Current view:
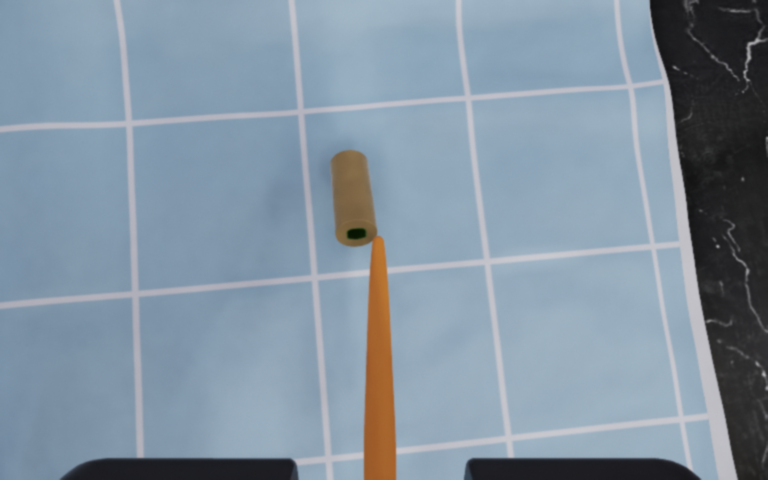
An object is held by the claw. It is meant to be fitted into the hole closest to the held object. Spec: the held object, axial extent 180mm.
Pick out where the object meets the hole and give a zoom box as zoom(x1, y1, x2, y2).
zoom(320, 210, 440, 330)
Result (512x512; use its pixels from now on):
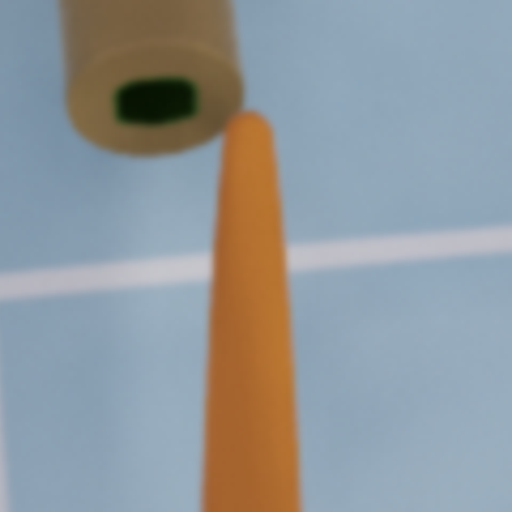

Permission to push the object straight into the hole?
Not yet. Tilt the object's back end 6° right and 3° closer to the camera, pivoting on its leading end. Shift the object 7.9 mm left and 5.2 mm farther from the camera. Then push it straight in.

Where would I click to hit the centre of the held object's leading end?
(248, 114)

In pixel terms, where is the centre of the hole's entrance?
(156, 102)

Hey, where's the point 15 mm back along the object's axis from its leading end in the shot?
(249, 264)

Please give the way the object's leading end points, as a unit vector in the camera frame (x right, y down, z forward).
[-0.01, -0.83, 0.56]

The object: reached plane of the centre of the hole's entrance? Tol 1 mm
no

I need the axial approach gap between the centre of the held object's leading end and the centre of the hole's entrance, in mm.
6.6

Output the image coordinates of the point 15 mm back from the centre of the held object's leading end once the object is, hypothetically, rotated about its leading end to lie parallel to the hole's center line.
(267, 256)

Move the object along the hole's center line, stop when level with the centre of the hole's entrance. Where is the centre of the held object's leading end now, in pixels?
(240, 54)

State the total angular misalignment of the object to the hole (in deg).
7
